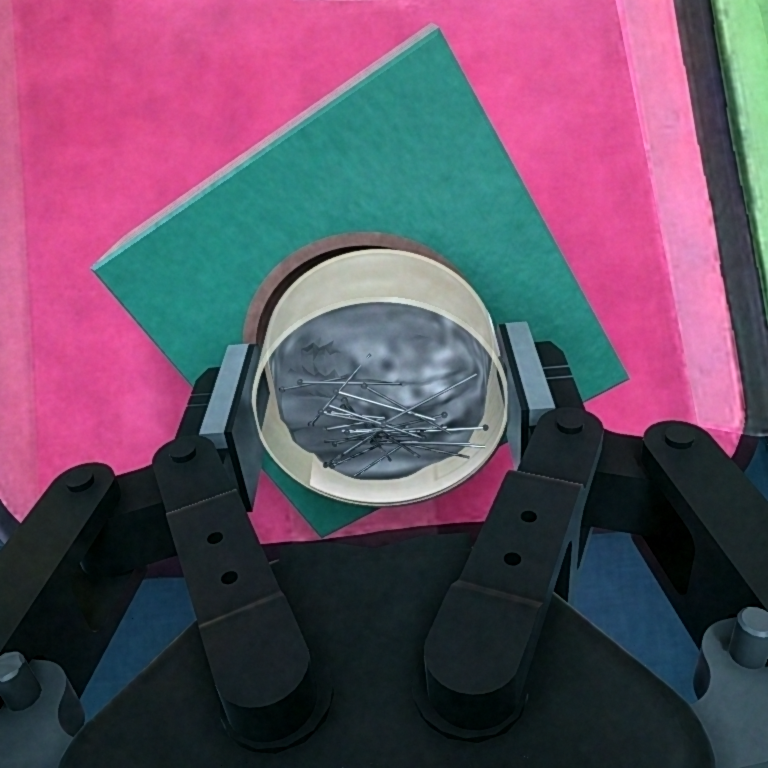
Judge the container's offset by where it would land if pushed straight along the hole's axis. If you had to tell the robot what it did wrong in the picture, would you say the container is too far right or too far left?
I'd say it's too far right.
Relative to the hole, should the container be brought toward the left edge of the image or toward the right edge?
It should be brought toward the left edge.
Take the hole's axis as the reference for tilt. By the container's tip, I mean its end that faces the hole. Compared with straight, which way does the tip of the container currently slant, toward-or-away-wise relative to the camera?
Toward the camera
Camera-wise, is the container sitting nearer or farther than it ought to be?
nearer
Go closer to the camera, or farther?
Farther.
